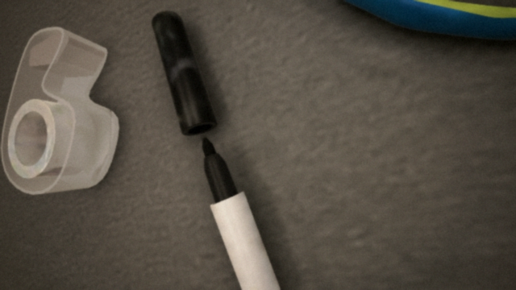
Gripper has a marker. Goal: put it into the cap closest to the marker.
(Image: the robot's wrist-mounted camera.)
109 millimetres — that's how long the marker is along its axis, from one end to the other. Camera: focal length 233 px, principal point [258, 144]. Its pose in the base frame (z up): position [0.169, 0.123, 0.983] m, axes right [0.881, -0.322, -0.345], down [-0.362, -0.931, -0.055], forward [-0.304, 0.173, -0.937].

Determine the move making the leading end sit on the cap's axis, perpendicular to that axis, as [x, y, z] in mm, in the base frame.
[-4.7, 0.2, -7.3]
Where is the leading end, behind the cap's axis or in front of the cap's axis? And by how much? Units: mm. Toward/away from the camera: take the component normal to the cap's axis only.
9 mm in front
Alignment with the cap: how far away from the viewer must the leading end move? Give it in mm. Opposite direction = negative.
9
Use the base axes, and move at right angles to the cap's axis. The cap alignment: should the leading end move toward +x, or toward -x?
-x
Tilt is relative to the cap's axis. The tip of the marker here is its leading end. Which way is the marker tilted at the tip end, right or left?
Left
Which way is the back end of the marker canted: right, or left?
It's canted right.
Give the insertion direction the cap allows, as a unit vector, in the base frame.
[0.00, 1.00, 0.03]
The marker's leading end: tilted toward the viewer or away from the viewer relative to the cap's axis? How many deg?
0°
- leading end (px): [204, 138]
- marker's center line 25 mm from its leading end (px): [229, 203]
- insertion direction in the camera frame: [-0.33, -0.93, 0.15]
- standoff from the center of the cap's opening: 6 mm
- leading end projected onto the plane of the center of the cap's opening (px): [199, 122]
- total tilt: 3°
